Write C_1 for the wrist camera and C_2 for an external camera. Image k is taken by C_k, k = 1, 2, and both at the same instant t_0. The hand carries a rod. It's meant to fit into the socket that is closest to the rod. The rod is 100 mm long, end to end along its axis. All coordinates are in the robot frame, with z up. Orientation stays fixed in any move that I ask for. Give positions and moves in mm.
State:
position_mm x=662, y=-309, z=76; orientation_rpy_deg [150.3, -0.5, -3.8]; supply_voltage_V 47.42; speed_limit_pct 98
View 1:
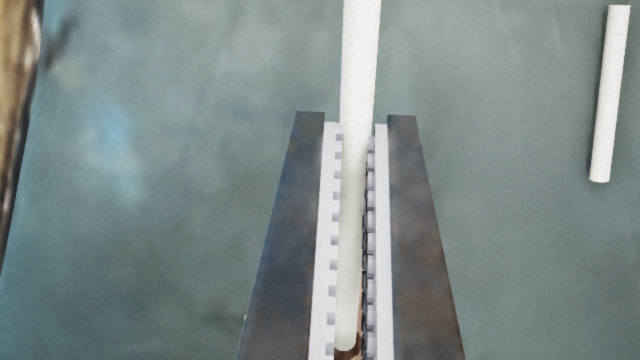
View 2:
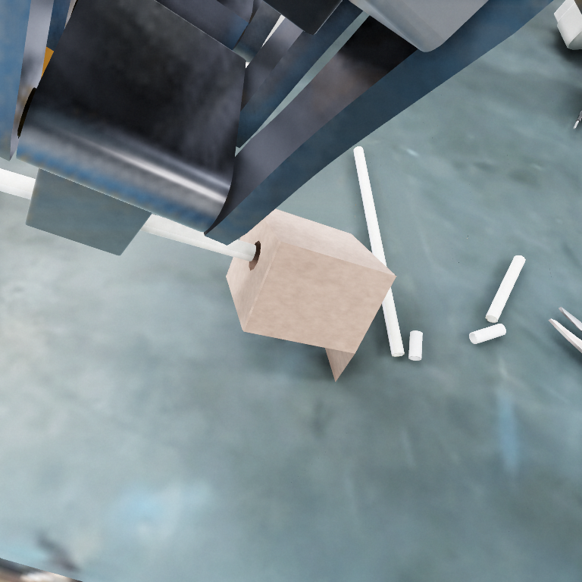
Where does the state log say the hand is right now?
x=662, y=-309, z=76
